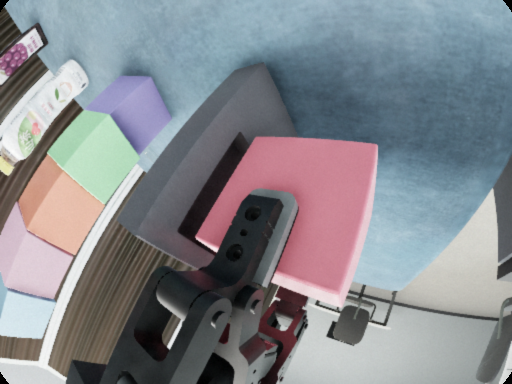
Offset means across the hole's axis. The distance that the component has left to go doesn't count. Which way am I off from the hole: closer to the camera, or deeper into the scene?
Deeper into the scene.
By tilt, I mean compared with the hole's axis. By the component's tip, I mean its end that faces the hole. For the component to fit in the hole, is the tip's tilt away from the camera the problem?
No
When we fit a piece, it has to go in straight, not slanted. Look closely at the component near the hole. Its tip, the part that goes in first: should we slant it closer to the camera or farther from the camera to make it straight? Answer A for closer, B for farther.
B
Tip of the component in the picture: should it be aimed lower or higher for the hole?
lower
